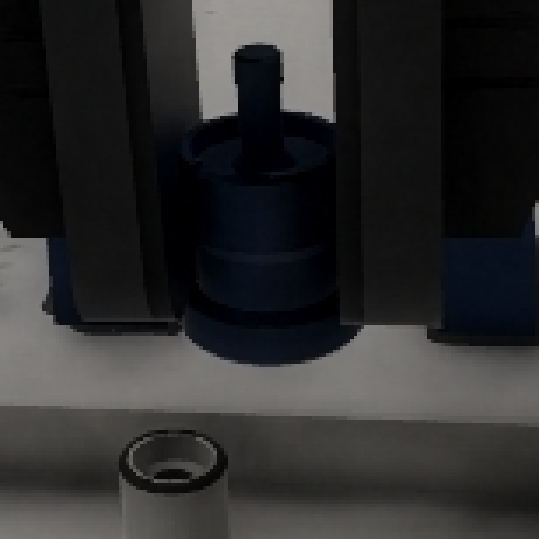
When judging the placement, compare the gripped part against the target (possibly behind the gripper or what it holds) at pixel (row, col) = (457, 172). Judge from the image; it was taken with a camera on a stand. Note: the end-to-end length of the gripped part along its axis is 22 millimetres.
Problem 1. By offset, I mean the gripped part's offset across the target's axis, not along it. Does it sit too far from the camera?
Yes.

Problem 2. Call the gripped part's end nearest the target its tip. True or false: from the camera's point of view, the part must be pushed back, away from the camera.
False

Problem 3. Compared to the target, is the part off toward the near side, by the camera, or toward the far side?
Toward the far side, 0.8 mm.

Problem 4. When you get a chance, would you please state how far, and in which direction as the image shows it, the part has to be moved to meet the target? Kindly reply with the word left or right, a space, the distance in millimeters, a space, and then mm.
left 8.1 mm

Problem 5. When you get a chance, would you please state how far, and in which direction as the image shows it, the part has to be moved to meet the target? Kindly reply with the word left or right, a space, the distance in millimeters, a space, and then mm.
left 8.1 mm
